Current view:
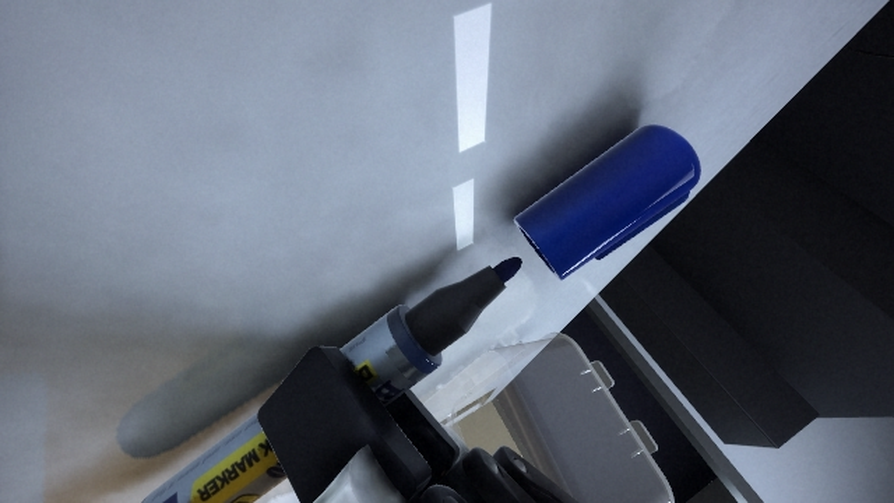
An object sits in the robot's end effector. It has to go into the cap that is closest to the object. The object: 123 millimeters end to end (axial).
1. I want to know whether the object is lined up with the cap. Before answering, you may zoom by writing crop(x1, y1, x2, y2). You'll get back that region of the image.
crop(410, 200, 570, 360)
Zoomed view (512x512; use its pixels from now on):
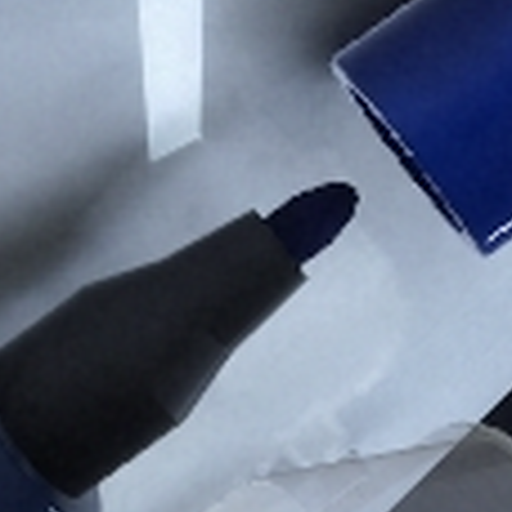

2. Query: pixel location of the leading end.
(356,187)

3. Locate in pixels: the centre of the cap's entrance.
(404,158)

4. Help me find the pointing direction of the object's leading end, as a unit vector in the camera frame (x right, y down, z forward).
[0.79, -0.61, -0.08]

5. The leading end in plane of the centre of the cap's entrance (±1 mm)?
No

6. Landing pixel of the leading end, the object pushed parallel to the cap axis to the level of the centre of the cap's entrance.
(399,156)

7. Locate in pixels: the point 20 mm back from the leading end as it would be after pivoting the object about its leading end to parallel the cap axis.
(145,336)

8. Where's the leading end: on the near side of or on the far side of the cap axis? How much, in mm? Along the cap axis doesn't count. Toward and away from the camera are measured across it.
Unclear from this view: probably between 1 mm to the near side and 21 mm to the far side. I'd look again from closer, or from another side.

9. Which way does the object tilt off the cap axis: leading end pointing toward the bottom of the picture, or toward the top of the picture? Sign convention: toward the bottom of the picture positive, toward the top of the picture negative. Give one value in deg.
-1

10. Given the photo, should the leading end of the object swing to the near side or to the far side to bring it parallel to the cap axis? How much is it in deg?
5° to the near side

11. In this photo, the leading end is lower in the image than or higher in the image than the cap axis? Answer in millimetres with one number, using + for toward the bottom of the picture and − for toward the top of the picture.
0

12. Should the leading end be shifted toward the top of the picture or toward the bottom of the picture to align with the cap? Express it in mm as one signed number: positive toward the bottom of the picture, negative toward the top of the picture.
0

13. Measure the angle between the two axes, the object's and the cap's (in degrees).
5
